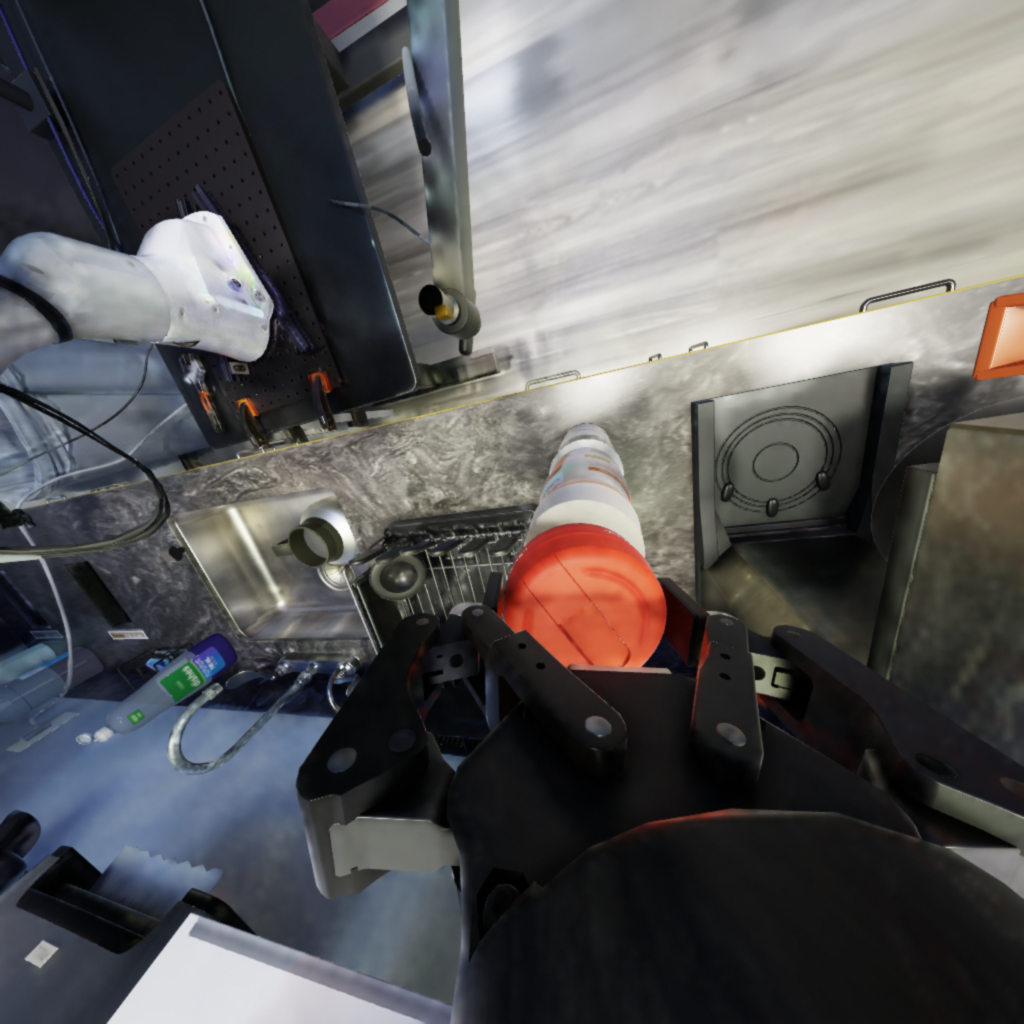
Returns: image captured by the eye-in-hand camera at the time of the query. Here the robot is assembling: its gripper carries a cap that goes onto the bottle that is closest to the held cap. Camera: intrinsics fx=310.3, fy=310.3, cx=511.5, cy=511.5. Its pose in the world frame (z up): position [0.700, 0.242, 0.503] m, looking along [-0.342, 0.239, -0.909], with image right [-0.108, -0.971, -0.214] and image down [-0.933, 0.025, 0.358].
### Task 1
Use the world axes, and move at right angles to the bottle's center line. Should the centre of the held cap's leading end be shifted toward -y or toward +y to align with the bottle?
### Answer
-y
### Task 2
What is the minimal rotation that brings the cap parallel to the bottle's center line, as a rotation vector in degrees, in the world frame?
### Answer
[-11, -4, 0]
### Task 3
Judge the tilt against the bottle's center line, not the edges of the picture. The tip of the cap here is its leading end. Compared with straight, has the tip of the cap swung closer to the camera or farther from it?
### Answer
farther
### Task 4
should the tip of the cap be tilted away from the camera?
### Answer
no
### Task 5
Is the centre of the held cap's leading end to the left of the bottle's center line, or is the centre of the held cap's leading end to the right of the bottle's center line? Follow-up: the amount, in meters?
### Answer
Left, 0.003 m
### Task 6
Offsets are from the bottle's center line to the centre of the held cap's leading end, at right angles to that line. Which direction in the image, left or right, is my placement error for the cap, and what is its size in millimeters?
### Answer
Left, 3 mm
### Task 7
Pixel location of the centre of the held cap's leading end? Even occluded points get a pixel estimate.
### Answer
(574, 589)
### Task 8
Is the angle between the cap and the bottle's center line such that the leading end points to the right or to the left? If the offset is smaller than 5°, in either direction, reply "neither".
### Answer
Left
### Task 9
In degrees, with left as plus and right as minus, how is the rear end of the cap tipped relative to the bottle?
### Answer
-11°
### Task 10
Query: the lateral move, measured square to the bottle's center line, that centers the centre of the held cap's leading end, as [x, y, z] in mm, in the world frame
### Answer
[12.6, -3.5, 0.0]
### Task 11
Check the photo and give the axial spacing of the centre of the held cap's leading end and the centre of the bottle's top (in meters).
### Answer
0.012 m
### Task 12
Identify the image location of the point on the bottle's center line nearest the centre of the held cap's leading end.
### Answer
(580, 569)
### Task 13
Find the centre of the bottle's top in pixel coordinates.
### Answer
(581, 557)
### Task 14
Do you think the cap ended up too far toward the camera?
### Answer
No
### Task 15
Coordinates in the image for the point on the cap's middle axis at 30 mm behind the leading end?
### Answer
(585, 624)
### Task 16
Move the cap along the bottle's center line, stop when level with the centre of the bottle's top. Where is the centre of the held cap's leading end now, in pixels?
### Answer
(575, 577)
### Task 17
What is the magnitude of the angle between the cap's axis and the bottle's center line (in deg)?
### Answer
12°
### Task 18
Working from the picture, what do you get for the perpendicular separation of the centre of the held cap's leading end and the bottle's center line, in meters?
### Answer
0.013 m
